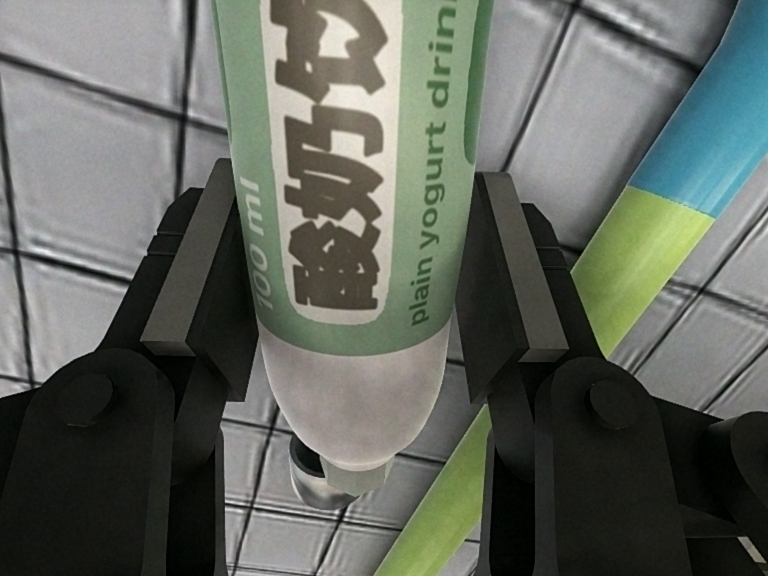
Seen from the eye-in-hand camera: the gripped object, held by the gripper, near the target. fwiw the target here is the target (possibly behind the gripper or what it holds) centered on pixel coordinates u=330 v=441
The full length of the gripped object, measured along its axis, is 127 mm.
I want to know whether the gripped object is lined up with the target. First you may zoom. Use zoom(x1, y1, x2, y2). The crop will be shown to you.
zoom(120, 106, 590, 576)
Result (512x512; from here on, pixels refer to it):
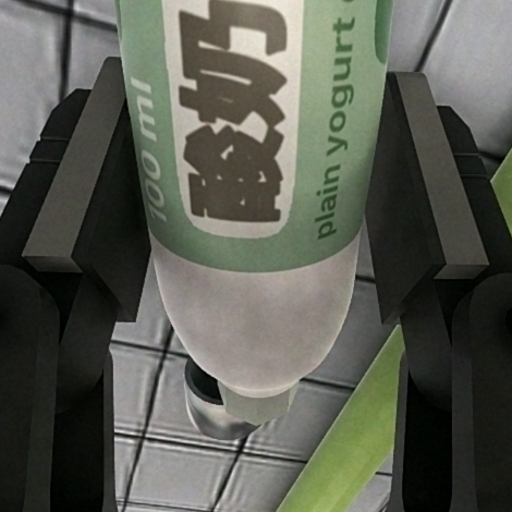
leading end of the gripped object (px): (258, 385)
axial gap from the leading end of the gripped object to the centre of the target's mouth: 6 mm
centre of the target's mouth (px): (229, 365)
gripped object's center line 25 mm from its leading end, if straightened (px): (258, 309)
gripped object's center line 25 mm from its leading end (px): (259, 315)
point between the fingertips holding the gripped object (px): (266, 127)
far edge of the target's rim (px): (229, 336)
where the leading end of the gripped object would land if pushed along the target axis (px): (258, 401)
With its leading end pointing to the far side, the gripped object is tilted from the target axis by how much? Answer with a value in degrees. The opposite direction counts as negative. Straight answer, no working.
3.9
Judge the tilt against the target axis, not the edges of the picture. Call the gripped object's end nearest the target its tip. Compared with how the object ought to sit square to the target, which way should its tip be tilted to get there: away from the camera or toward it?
Toward it
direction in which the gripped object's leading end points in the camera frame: [-0.05, 0.86, 0.51]
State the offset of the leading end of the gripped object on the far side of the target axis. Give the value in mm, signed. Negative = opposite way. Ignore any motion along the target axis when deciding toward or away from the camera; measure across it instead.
-12
